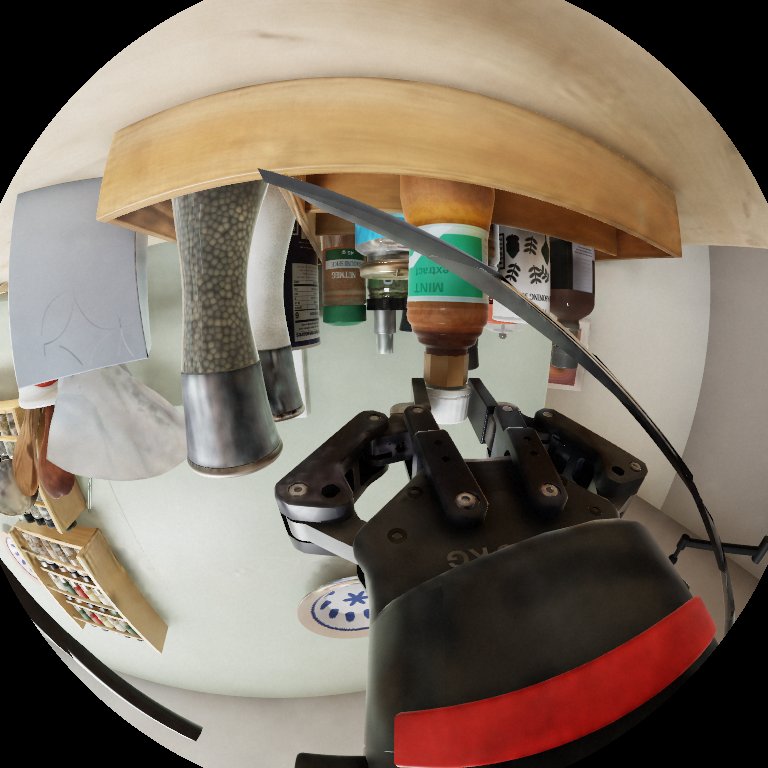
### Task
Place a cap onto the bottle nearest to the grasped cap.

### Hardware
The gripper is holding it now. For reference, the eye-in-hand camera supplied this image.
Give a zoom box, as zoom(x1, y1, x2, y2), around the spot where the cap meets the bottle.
zoom(390, 340, 490, 440)
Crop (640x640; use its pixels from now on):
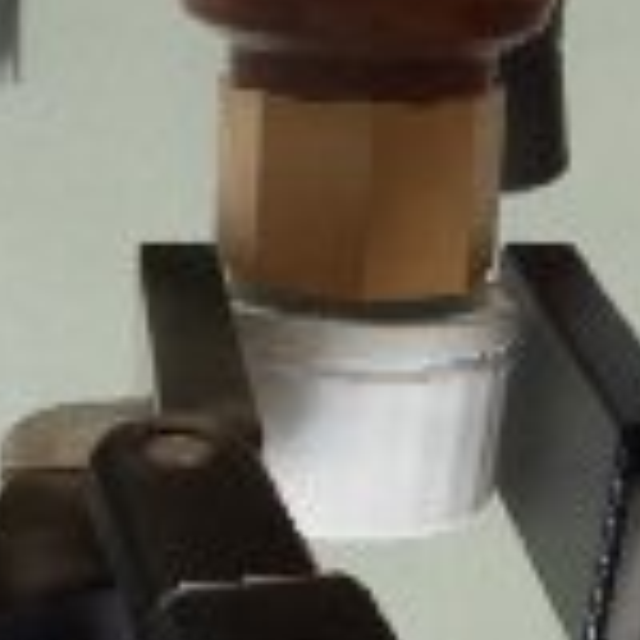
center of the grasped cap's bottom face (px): (354,288)
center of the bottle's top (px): (354,263)
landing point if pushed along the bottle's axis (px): (355,254)
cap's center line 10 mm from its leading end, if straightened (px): (348,394)
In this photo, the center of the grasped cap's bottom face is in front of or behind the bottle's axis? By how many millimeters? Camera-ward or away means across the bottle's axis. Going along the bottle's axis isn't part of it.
Unclear from this view: probably between 5.0 mm in front and 5.0 mm behind. I'd look again from closer, or from another side.
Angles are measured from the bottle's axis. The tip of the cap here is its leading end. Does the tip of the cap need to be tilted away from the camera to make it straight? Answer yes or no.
no
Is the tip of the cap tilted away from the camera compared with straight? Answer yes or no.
yes
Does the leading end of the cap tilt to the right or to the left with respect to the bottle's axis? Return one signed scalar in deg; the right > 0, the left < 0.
0
